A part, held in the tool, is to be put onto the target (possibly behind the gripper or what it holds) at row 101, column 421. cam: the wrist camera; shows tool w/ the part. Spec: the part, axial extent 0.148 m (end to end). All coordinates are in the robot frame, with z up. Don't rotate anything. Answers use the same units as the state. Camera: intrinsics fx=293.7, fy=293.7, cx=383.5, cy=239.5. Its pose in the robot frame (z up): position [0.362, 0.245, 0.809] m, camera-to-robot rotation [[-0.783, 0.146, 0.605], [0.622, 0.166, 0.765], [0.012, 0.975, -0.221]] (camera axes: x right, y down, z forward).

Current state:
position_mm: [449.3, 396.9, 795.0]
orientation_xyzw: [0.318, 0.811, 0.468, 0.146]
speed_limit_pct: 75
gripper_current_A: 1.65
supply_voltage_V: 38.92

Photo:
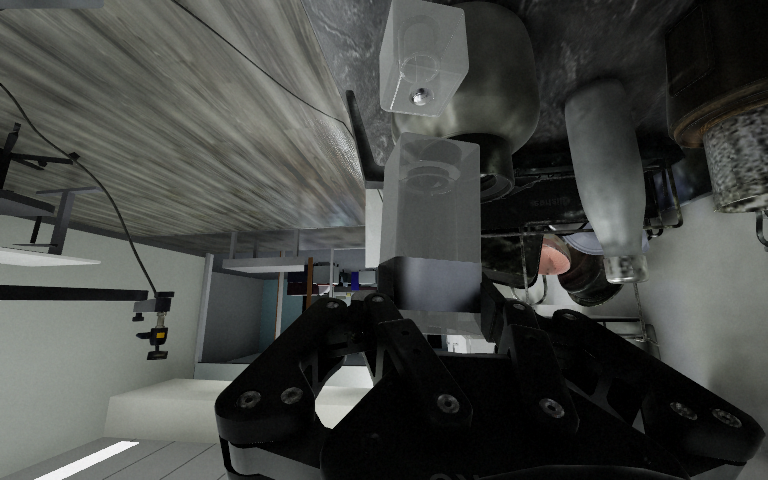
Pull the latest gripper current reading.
1.65 A
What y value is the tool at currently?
396.9 mm
